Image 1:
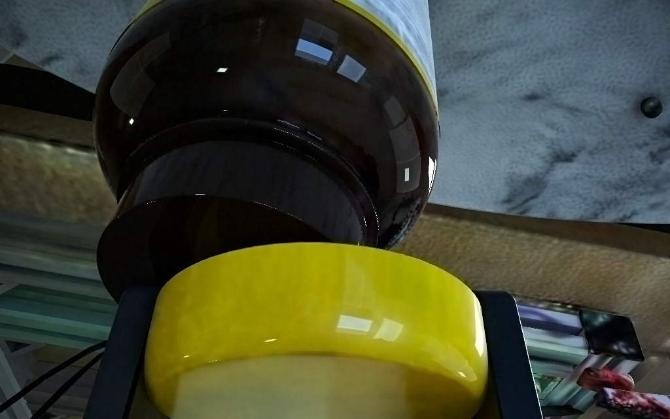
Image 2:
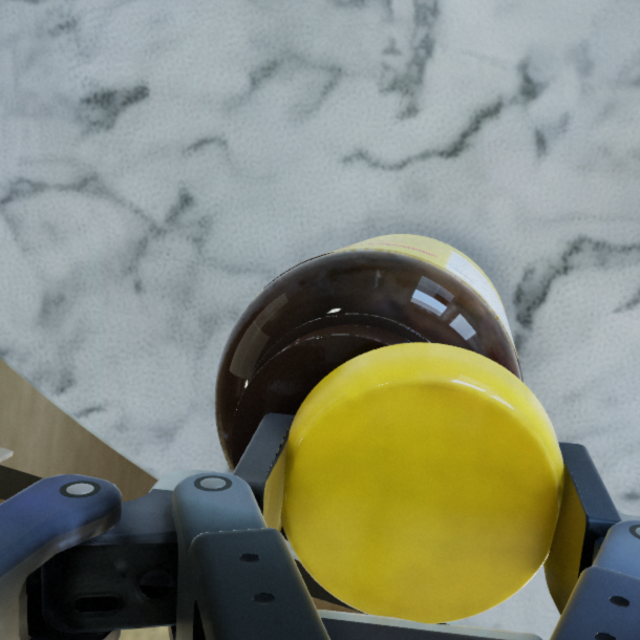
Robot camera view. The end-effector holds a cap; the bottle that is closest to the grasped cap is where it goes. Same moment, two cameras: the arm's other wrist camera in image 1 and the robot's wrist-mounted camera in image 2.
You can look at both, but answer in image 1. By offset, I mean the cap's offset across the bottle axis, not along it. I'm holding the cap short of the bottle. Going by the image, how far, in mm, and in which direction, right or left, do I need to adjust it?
17.0 mm, left
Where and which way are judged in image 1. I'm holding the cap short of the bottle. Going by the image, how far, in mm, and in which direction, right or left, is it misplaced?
17.0 mm, right
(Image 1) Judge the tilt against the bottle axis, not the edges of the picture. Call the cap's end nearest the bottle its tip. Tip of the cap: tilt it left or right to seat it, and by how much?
Right by 6°
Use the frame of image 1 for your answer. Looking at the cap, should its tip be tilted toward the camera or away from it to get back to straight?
away
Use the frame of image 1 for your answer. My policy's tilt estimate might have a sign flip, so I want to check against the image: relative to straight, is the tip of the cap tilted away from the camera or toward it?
The tip is tilted toward the camera.
